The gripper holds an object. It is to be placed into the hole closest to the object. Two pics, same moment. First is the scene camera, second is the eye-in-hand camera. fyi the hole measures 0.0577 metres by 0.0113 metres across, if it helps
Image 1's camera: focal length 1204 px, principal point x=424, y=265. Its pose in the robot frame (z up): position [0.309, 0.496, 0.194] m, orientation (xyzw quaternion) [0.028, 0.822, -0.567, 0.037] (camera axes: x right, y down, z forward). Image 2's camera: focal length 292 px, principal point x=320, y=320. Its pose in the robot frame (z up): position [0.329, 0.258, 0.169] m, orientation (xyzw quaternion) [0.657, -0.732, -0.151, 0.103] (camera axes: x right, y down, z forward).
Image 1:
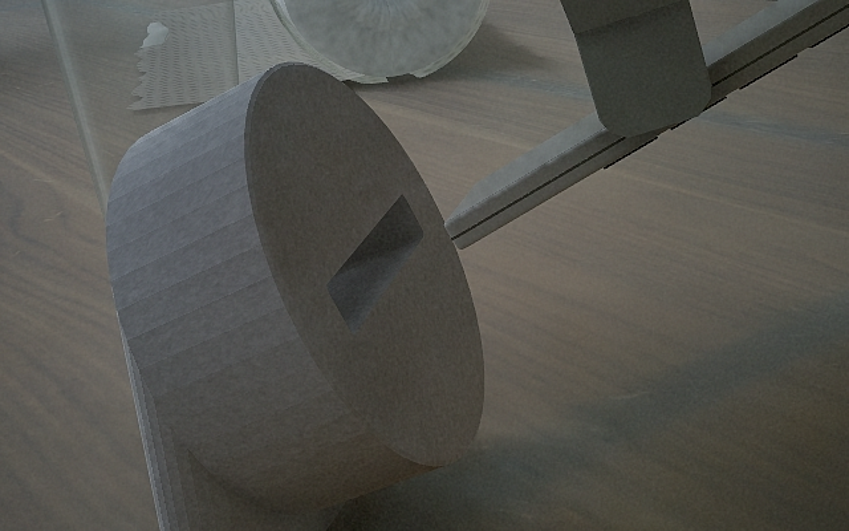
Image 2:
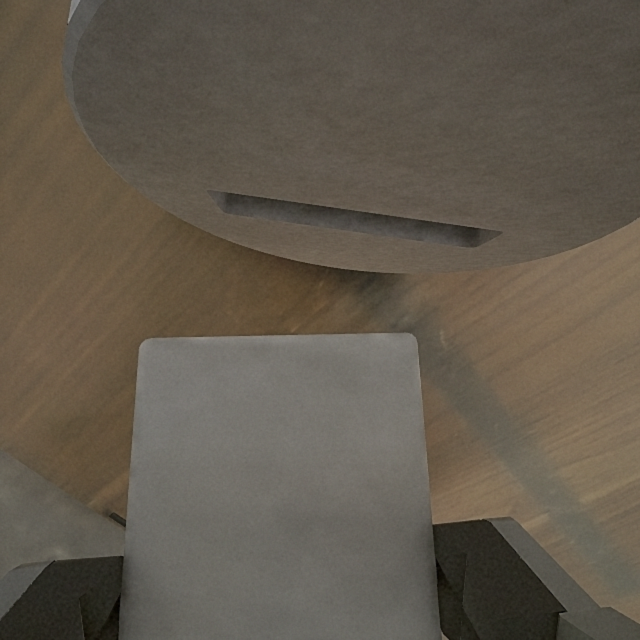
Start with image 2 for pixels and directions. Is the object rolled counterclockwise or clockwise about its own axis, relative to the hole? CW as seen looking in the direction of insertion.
clockwise
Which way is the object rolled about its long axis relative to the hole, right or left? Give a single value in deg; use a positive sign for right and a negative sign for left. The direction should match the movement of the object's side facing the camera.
6
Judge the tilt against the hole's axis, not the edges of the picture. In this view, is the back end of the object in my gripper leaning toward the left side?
No
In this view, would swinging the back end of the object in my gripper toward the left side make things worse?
No
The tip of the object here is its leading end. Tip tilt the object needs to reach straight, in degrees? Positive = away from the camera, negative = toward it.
-5°
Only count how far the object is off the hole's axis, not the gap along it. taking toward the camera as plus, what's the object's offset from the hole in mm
+3 mm
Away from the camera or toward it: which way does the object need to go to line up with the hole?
away
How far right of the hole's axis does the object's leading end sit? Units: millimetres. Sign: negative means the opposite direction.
-10
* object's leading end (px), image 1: x=464, y=216
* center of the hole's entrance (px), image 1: x=380, y=257
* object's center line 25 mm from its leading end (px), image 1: x=573, y=152
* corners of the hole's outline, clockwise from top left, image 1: x=402, y=192, x=425, y=234, x=353, y=336, x=325, y=286
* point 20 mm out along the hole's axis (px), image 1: x=461, y=222
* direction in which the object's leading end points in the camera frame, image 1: [-0.84, 0.48, 0.26]
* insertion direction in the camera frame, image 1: [-0.85, 0.37, 0.38]
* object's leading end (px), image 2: x=287, y=332
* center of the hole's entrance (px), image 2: x=352, y=221
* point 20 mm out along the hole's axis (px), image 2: x=339, y=316
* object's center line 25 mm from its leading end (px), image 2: x=286, y=467
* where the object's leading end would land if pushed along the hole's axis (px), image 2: x=305, y=209
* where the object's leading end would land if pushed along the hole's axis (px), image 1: x=360, y=262
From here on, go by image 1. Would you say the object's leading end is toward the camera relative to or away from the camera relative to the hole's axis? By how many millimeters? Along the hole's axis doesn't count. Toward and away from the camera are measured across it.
10 mm toward
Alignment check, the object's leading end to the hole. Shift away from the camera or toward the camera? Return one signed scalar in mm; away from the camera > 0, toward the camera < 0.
10
